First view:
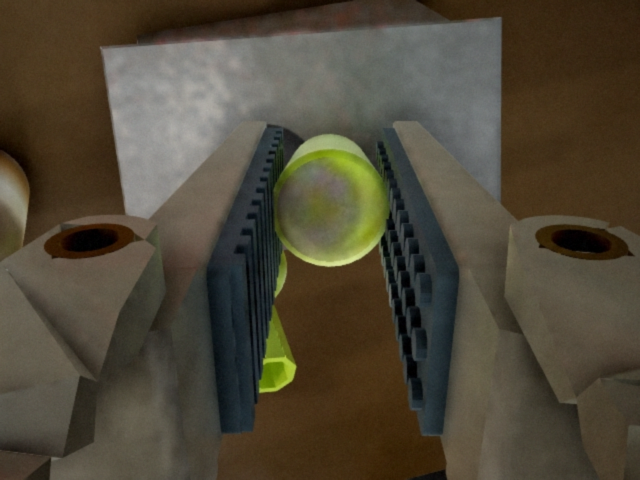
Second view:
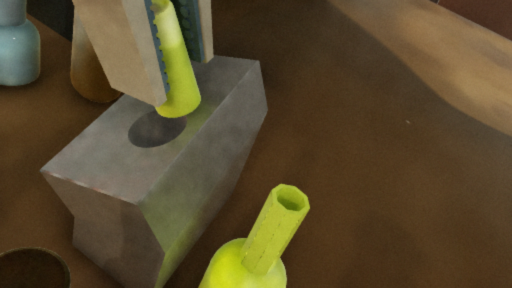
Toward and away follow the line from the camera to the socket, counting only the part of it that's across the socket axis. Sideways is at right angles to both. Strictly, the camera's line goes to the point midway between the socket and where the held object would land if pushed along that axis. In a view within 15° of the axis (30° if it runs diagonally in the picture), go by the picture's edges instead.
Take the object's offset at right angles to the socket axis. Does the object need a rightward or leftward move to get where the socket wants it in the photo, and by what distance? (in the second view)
Leftward, 10.0 mm
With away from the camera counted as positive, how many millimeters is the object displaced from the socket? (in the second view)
8.0 mm
